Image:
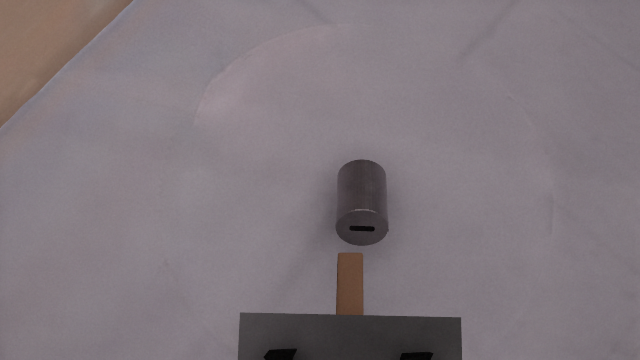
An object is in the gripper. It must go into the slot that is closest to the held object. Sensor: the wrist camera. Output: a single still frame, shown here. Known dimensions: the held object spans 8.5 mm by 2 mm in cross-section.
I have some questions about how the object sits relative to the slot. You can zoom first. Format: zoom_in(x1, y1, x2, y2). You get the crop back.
zoom_in(260, 180, 430, 350)
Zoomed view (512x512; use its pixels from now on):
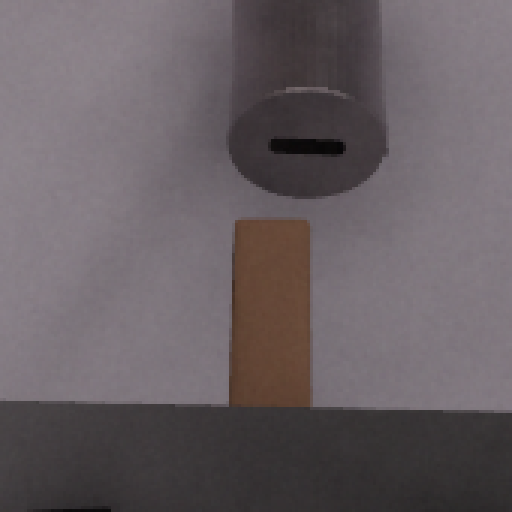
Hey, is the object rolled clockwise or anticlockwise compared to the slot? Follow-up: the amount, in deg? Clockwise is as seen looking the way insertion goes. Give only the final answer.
3° anticlockwise
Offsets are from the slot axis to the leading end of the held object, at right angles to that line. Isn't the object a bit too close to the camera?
Yes
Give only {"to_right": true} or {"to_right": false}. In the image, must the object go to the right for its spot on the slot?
{"to_right": true}
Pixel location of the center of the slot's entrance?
(307, 146)
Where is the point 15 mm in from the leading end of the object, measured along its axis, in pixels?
(271, 331)
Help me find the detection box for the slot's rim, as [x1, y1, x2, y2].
[268, 137, 345, 155]
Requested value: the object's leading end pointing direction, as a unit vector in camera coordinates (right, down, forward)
[0.04, -0.69, 0.72]
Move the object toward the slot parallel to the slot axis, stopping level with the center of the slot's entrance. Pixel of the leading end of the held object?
(273, 113)
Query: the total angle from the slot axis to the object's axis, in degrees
1
